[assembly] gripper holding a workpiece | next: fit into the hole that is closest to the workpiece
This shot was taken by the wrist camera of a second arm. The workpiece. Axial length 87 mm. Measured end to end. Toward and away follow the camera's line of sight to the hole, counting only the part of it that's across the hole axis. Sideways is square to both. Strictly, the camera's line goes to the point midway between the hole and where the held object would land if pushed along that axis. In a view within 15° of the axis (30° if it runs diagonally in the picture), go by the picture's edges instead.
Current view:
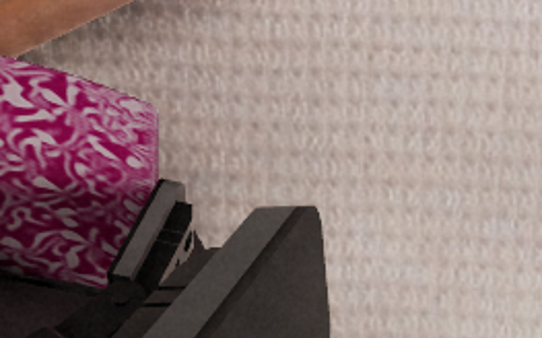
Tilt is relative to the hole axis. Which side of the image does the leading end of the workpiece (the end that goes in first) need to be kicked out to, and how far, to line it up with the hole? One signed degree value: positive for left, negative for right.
7°

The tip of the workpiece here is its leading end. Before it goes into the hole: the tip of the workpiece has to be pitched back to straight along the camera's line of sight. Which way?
Toward the lens
